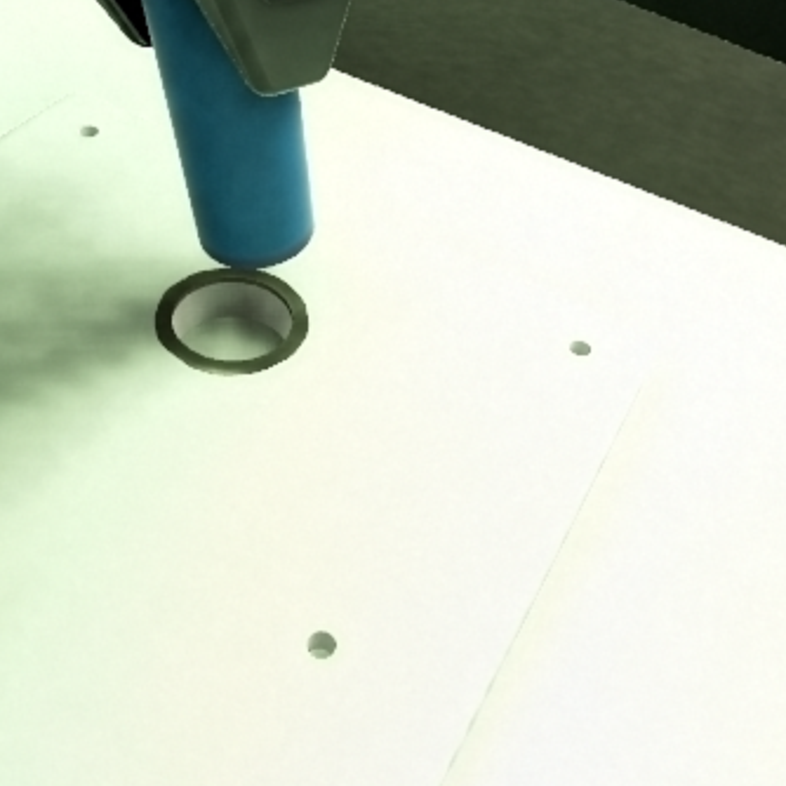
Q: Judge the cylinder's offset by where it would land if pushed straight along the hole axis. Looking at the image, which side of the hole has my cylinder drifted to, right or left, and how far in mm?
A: Right, 3.2 mm

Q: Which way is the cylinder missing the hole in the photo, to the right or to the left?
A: It's missing it to the right.

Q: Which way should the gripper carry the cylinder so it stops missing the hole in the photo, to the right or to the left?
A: It should carry it to the left.

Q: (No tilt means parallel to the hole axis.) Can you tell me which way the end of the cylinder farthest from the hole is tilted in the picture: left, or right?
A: Left

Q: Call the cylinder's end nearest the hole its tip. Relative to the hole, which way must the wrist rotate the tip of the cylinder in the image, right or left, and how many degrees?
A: Left, 8.6 degrees

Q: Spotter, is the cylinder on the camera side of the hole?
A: No

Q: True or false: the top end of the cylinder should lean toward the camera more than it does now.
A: False
